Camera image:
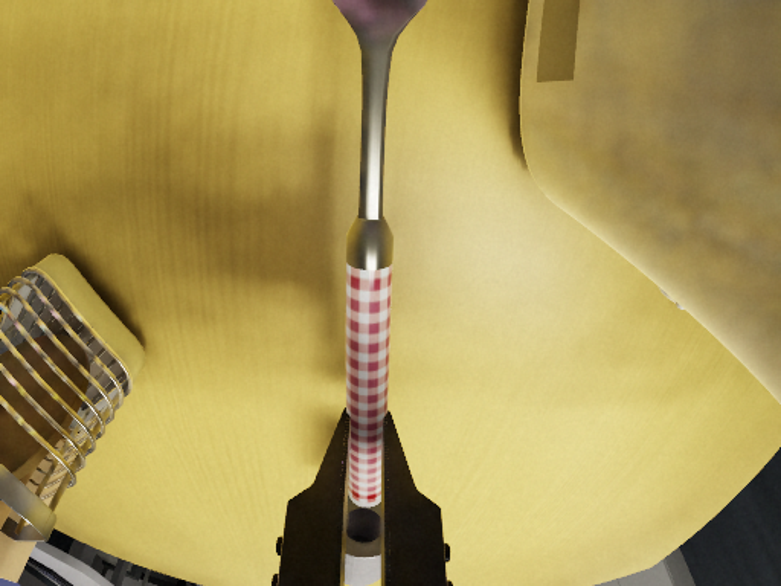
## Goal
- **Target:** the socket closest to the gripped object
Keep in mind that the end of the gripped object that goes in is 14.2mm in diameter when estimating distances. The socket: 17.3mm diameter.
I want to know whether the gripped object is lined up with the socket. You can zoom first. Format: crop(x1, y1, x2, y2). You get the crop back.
crop(260, 400, 440, 580)
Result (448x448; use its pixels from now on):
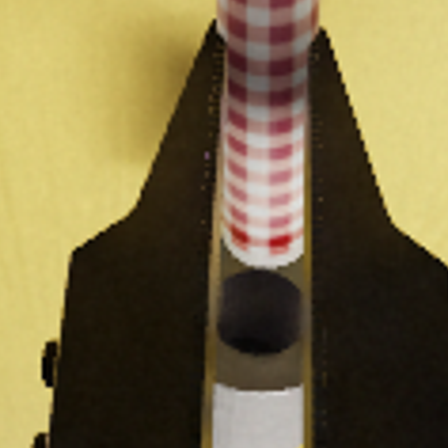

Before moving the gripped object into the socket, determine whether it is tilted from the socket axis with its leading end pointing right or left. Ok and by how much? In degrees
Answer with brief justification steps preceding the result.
Leading end at (267, 234)
50 mm back along its center line: (268, 22)
If it were straight, that would be at (300, 22)
The difference has a component of 31.0 px left
At about 8.47 px/mm, that's 31.0 / 8.47 = 3.7 mm
Its rear end leans asin(3.7 / 50) = 4° that way, so its leading end points right
Answer: 4 degrees right

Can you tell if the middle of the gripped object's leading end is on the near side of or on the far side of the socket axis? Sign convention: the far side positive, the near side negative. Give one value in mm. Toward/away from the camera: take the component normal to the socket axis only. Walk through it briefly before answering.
Leading end at (267, 234), socket at (258, 311)
Gap along the axis ≈ 22.8 mm
Pushed straight in, it lands at (257, 297)
Its miss has a component of 14.3 px to the far side
Scale that way ≈ 4.89 px/mm
Offset = 14.3 / 4.89 = 2.9 mm
Answer: 2.9
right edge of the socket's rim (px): (308, 319)
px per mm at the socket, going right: 5.8
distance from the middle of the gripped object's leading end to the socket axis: 3.0 mm
